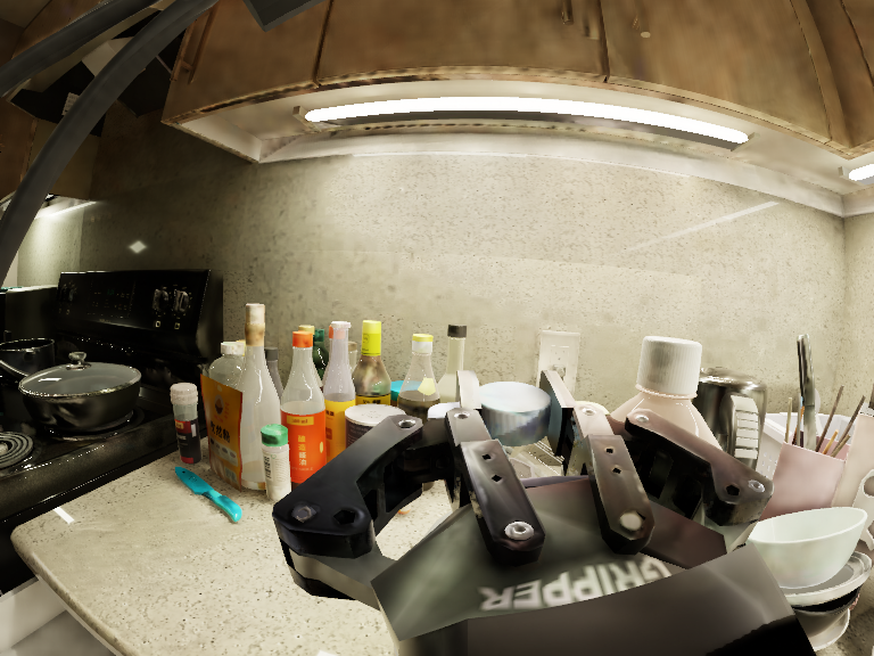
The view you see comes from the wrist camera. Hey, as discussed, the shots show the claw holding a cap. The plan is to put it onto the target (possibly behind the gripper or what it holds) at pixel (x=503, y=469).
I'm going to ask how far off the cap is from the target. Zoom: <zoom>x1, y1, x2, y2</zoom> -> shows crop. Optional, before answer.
<zoom>450, 400, 590, 540</zoom>
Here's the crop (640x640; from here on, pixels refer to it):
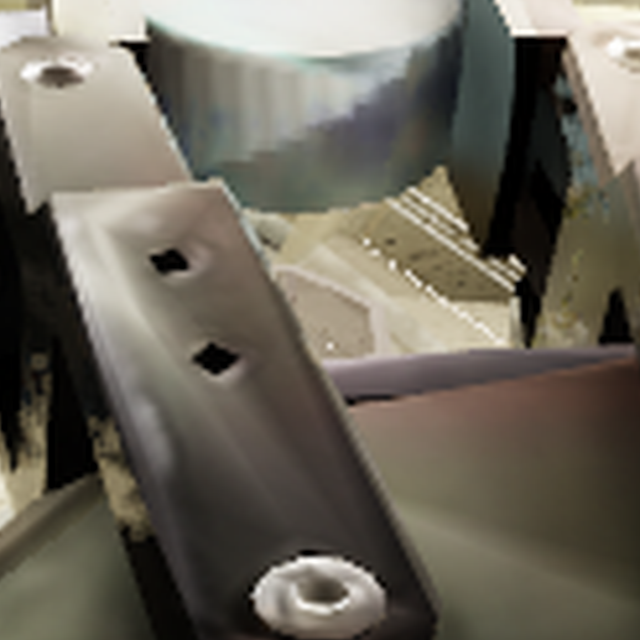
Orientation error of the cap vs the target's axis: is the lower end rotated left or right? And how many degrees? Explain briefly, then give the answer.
Lower end at [272, 124]
10 mm back along its center line: [283, 25]
If it were straight, that would be at [284, 19]
The difference has a component of 0.9 px left
At about 11.21 px/mm, that's 0.9 / 11.21 = 0.1 mm
Its tail end leans asin(0.1 / 10) = 1° that way, so its lower end points right
Final answer: right, 1 degree
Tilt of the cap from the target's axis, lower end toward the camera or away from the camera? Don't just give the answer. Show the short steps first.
Lower end at [272, 124]
10 mm back along its center line: [283, 25]
If it were straight, that would be at [284, 19]
The difference has a component of 4.8 px toward the camera
At about 3.1 px/mm, that's 4.8 / 3.1 = 1.5 mm
Its tail end leans asin(1.5 / 10) = 9° that way, so its lower end points away from the camera
Final answer: away
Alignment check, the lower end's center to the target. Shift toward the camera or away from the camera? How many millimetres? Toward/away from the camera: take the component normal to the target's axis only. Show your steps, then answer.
Lower end at [272, 124], target at [245, 319]
Gap along the axis ≈ 14.3 mm
Pushed straight on, it lands at [254, 266]
Its miss has a component of 52.7 px away from the camera
Scale that way ≈ 4.59 px/mm
Offset = 52.7 / 4.59 = 11.5 mm
Final answer: toward, 11.5 mm
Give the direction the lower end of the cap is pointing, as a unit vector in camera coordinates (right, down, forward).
[-0.02, 0.97, 0.24]
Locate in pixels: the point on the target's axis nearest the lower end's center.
[265, 168]
